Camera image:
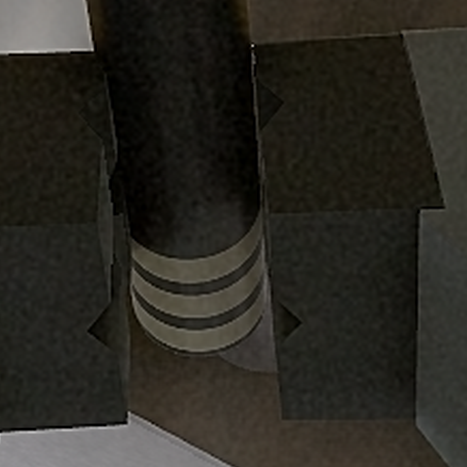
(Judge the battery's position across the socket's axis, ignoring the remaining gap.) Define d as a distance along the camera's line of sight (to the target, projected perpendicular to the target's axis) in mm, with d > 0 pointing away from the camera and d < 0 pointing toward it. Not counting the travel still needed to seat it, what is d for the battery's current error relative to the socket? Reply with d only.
-2

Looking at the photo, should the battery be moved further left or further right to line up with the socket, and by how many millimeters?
Further right, 5 mm
